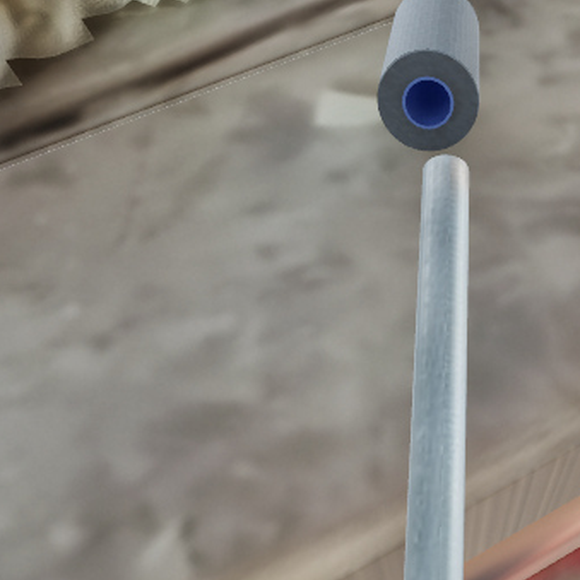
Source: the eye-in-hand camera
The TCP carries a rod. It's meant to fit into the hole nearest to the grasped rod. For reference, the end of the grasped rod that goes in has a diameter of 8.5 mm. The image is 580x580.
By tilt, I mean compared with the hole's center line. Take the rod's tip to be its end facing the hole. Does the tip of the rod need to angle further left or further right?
Further right
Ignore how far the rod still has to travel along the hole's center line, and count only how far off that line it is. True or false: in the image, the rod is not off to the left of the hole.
True
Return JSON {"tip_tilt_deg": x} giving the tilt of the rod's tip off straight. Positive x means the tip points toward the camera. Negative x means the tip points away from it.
{"tip_tilt_deg": 19}
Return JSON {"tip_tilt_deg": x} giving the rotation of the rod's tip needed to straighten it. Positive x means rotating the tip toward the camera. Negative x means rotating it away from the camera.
{"tip_tilt_deg": -19}
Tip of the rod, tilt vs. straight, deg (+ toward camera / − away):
19°
